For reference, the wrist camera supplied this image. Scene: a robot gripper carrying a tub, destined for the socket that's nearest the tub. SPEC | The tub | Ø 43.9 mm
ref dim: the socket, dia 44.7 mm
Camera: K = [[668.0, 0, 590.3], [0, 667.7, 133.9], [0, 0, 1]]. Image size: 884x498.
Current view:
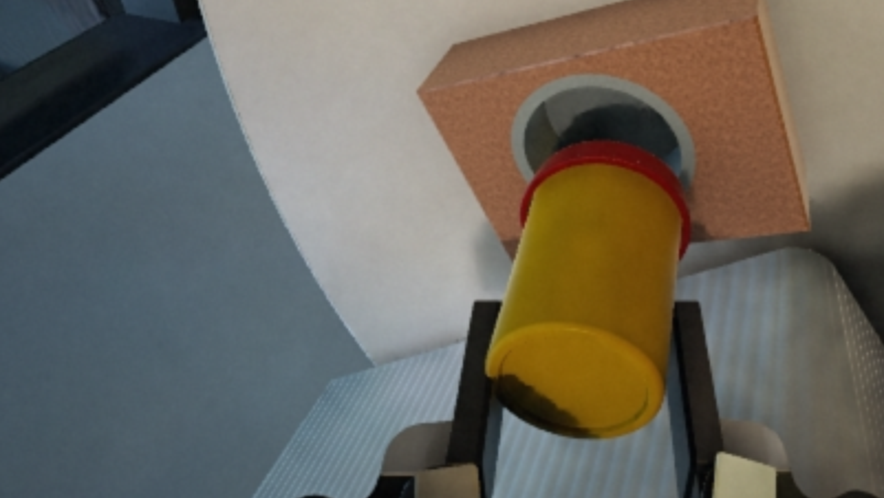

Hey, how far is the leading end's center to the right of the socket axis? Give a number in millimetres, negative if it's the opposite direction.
5.8

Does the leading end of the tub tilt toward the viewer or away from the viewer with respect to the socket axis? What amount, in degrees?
Away, 3°

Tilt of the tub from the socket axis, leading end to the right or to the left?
Left

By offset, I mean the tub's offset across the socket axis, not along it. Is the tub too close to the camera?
No.

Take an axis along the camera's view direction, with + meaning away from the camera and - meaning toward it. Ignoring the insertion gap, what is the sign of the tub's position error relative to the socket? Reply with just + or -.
+
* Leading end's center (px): (608, 203)
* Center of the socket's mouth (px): (600, 155)
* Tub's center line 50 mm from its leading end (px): (578, 359)
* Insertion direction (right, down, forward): [0.21, -0.58, 0.79]
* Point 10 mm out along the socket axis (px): (593, 177)
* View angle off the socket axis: 39°

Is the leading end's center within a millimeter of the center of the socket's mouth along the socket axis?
No
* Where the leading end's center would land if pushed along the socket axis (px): (617, 172)
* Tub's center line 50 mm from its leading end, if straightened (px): (562, 362)
